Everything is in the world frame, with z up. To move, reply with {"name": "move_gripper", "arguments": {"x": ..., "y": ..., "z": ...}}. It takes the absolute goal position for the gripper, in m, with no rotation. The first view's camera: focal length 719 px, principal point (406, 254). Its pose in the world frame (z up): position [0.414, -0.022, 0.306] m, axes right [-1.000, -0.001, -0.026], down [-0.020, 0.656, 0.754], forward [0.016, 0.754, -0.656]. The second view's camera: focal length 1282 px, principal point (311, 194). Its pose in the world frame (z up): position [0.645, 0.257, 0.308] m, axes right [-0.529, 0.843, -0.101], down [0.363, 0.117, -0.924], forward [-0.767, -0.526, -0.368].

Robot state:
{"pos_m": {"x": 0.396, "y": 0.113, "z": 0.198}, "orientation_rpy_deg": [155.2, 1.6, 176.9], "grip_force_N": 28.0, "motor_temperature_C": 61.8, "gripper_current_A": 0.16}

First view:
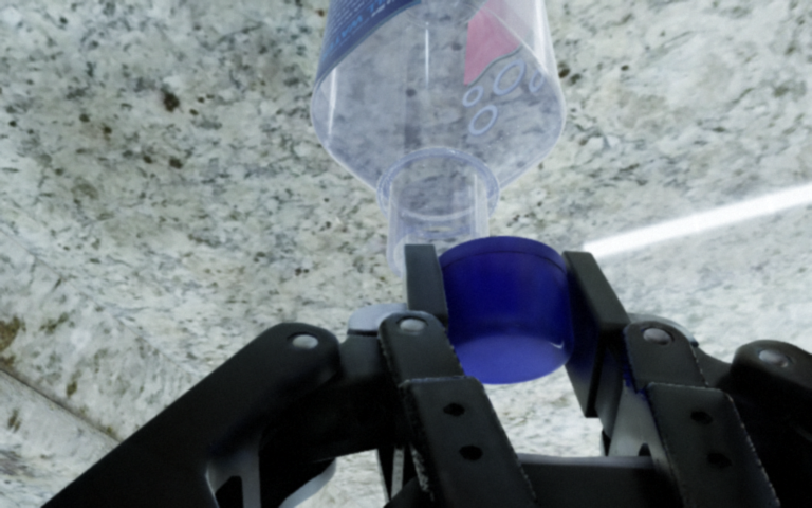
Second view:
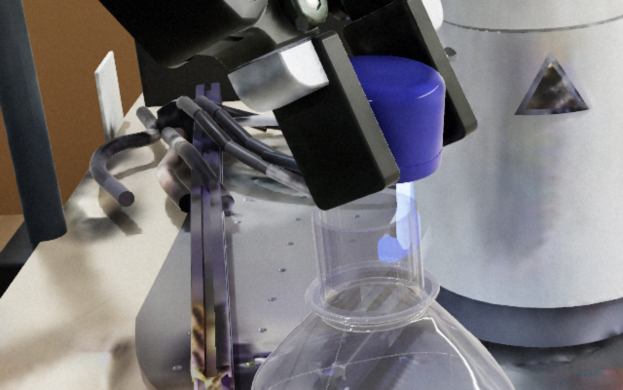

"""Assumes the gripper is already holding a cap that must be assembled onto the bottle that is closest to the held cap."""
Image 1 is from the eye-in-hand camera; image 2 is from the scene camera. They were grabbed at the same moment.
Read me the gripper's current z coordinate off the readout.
0.198 m

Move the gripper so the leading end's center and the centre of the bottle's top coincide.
{"name": "move_gripper", "arguments": {"x": 0.409, "y": 0.117, "z": 0.190}}

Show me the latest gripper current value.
0.16 A

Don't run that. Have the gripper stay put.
{"name": "move_gripper", "arguments": {"x": 0.396, "y": 0.113, "z": 0.198}}
